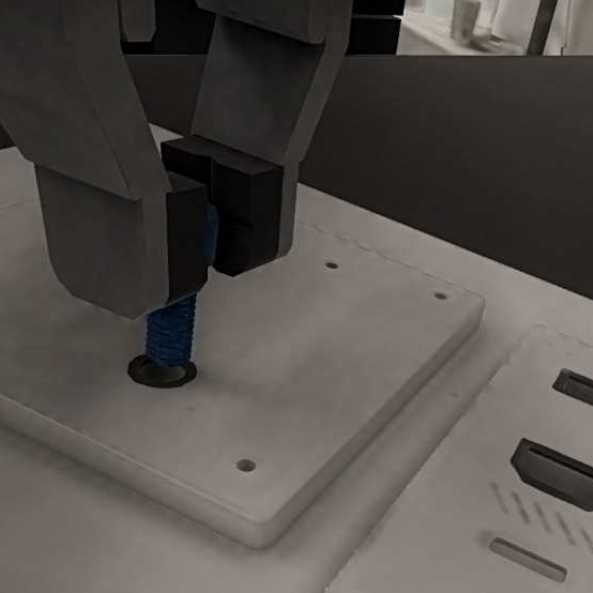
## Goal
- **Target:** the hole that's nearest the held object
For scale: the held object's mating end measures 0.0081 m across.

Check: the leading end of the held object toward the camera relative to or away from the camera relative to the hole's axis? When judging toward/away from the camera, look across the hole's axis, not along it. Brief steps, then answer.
Bottom at [168, 355], hole at [162, 369]
Gap along the axis ≈ 4.4 mm
Pushed straight in, it lands at [169, 375]
Its miss has a component of 6.1 px toward the camera
Scale that way ≈ 2.87 px/mm
Offset = 6.1 / 2.87 = 2.1 mm
Answer: toward

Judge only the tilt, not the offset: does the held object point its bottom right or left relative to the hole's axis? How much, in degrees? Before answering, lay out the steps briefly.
Bottom at [168, 355]
10 mm back along its center line: [171, 307]
If it were straight, that would be at [164, 306]
The difference has a component of 6.5 px right
At about 5.89 px/mm, that's 6.5 / 5.89 = 1.1 mm
Its rear end leans asin(1.1 / 10) = 6° that way, so its bottom points left
Answer: left, 6°
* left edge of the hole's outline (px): [138, 369]
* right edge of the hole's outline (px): [186, 370]
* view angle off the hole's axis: 57°
